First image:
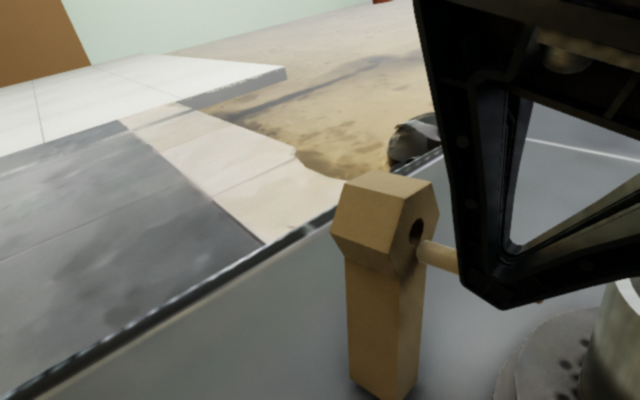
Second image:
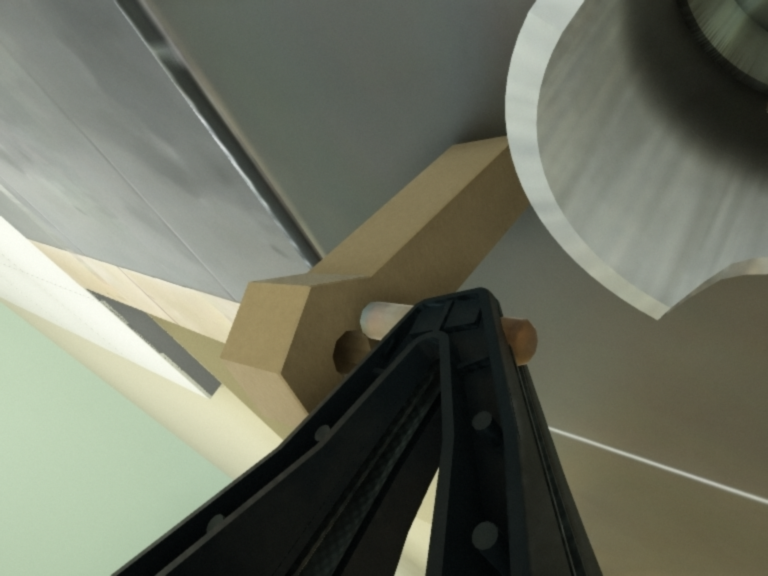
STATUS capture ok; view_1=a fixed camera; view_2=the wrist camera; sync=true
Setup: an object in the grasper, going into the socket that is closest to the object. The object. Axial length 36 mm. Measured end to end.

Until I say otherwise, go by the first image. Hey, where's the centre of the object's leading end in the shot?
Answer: (420, 249)
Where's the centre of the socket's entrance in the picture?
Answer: (416, 232)
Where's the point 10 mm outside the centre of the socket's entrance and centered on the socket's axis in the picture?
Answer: (446, 241)
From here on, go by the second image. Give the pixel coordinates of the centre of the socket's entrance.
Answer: (352, 354)
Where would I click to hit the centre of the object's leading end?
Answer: (372, 319)
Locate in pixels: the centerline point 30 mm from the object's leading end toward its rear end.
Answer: (493, 337)
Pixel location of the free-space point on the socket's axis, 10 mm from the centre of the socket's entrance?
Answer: (387, 360)
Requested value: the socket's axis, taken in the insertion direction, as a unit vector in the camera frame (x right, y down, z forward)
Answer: [-0.67, -0.04, 0.74]
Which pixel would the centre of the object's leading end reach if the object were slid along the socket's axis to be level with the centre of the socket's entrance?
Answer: (370, 319)
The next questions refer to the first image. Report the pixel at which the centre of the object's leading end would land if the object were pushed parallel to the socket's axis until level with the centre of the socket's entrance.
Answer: (419, 249)
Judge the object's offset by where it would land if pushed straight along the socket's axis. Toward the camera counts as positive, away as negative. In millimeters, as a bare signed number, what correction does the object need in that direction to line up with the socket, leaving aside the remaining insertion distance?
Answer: 6.0
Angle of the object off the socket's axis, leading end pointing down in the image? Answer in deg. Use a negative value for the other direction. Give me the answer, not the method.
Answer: 0
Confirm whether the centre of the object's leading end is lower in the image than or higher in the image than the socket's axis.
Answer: lower
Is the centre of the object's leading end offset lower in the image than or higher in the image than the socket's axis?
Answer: lower
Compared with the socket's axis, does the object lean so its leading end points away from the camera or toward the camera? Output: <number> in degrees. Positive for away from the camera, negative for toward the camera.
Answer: 1
